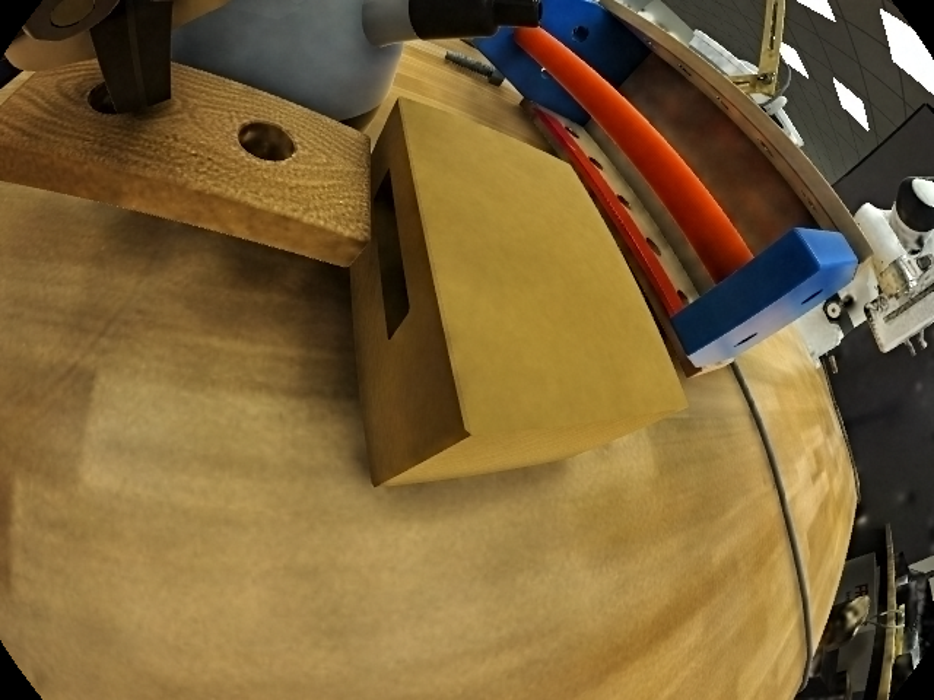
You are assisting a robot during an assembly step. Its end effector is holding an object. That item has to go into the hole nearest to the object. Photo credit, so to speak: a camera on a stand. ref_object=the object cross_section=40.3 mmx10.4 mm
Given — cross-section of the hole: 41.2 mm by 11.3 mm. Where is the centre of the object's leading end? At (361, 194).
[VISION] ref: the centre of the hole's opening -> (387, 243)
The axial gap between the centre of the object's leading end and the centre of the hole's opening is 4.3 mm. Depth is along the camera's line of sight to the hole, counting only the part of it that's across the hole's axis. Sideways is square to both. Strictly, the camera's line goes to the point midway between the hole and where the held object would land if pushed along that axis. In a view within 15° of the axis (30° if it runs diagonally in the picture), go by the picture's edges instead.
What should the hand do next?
Swing the object's tail end 10 degrees down in the image and 7 degrees away from the camera, pivoting on its leading end. Twist it 2 degrees counterclockwise, as seen from its tail end. Shift the object 9.8 mm down in the image and 15.7 mm towards the camera. Then push it straight in.
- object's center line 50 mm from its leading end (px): (164, 128)
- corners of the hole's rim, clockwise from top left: (389, 166), (410, 310), (388, 341), (373, 199)
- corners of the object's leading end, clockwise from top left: (372, 135), (373, 242), (349, 270), (353, 161)
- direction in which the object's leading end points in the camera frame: [0.73, 0.16, 0.66]
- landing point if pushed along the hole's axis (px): (377, 198)
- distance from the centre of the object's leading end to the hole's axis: 18.5 mm
